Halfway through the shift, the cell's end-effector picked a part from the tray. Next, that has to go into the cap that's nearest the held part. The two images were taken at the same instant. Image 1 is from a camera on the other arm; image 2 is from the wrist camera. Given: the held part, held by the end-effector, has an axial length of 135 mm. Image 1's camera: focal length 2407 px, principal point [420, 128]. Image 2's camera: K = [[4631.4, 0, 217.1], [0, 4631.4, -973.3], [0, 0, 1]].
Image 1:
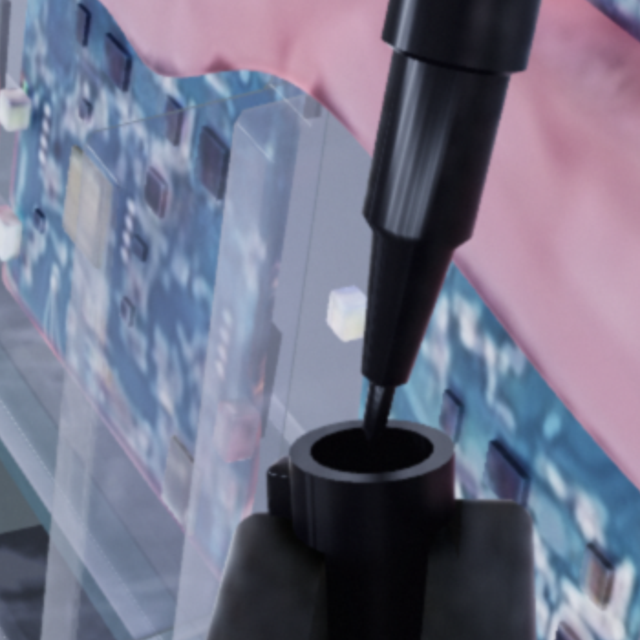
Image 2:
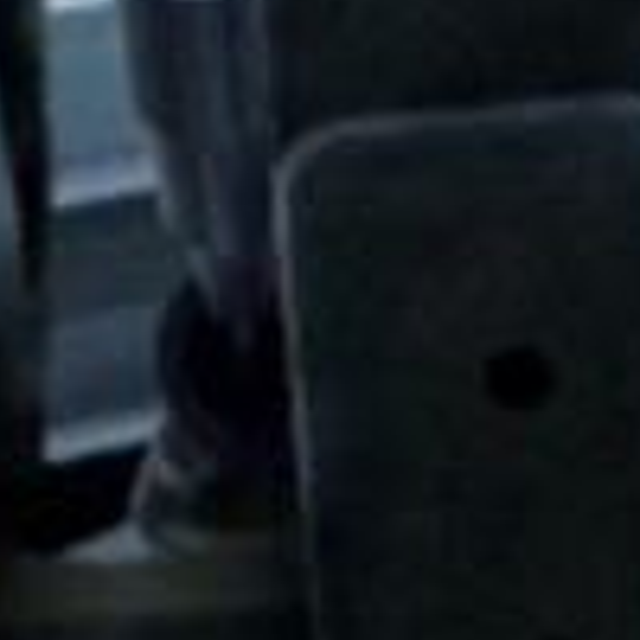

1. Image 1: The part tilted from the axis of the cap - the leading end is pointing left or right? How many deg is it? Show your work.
Leading end at [370, 440]
20 mm back along its center line: [433, 150]
If it were straight, that would be at [362, 150]
The difference has a component of 72.0 px right
At about 15.57 px/mm, that's 72.0 / 15.57 = 4.6 mm
Its back end leans asin(4.6 / 20) = 13° that way, so its leading end points left
=> left, 13 deg
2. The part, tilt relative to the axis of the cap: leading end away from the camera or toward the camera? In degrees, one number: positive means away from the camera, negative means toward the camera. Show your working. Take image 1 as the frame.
If it were straight, the part would be seen about 67° from end-on
It's seen about 72° from end-on
Its back end leans 72 - 67 = 5° away from the camera, so its leading end points toward the camera
=> -5
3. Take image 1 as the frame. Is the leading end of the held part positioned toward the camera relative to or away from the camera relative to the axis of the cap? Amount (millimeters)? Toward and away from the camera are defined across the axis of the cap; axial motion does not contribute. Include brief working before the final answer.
Image 1: leading end at [370, 440], cap at [371, 450]
Image 2: leading end at [245, 348], cap at [254, 351]
Let g be the gap along the axis, d the offset away from image 1's camera, and s the offset to the right in image 1
s ≈ 0.0 mm
In image 1 it looks 0.7 mm out along the axis: 0.92 g + 0.4 d = 0.7
In image 2 it looks -0.5 mm across the axis (right is positive): -0.96 d + 0.29 s = -0.5
Solving: g = 0.5 mm, d = 0.5 mm
=> away, 0.5 mm
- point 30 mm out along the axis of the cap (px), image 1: [358, 7]
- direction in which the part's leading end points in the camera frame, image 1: [-0.21, 0.96, 0.18]
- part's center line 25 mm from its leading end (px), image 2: [218, 84]
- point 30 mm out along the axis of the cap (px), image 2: [239, 165]
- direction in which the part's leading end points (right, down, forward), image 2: [0.06, 0.73, 0.68]
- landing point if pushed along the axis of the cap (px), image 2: [246, 351]
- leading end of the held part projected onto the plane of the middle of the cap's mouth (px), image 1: [371, 448]
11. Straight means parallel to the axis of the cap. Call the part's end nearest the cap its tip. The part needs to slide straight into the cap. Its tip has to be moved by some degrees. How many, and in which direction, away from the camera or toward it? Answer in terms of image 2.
14 degrees, away from the camera.
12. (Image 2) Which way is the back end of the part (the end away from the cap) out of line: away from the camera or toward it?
Away from the camera
